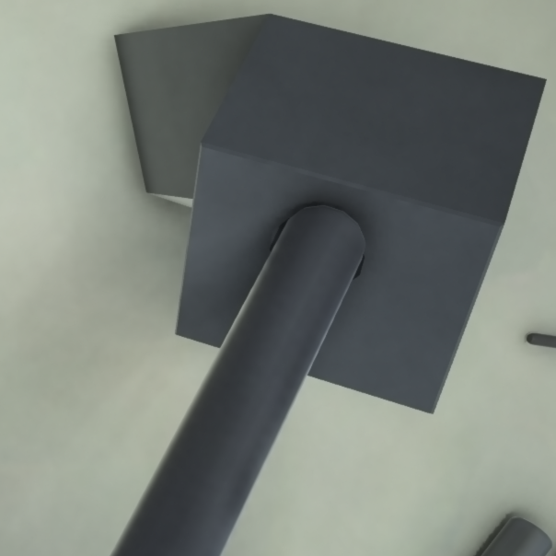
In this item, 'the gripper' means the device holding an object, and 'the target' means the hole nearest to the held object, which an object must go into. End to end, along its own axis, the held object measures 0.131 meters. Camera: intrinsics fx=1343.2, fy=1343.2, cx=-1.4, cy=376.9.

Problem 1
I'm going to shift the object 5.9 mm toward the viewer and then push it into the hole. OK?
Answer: Not yet. That move goes the wrong way. Tilt the object's back end 3 deg to the right and 2 deg toward the viewer, pivoting on its leading end. Shift the object 5.9 mm away from the viewer. Then slide it straight in.
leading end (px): (328, 231)
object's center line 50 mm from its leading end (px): (190, 507)
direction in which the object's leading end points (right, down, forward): [0.46, -0.70, 0.55]
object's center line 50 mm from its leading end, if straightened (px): (214, 507)
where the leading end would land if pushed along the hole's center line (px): (331, 224)
